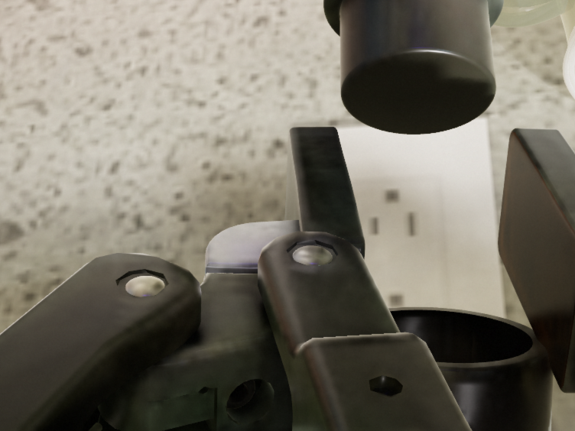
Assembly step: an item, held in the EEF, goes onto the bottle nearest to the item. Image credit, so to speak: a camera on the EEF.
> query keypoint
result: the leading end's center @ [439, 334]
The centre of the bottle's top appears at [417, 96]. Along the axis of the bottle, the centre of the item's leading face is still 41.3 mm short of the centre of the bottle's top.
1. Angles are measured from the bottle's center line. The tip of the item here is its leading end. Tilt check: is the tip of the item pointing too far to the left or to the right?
right

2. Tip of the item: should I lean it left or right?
Left.

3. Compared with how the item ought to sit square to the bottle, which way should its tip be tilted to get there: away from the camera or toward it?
Away from the camera

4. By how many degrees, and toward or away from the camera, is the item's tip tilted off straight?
38 degrees, toward the camera.

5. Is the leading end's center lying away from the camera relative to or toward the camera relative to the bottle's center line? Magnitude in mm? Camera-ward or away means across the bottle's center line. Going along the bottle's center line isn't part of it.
3.7 mm toward

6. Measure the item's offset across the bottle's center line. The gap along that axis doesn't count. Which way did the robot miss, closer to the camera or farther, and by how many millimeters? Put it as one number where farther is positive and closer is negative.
-3.7 mm
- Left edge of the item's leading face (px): [329, 327]
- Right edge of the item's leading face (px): [552, 341]
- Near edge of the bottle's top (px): [414, 50]
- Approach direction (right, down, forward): [0.04, -0.82, 0.57]
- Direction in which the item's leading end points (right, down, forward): [0.02, -1.00, -0.05]
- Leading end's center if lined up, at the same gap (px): [431, 344]
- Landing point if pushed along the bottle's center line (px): [424, 82]
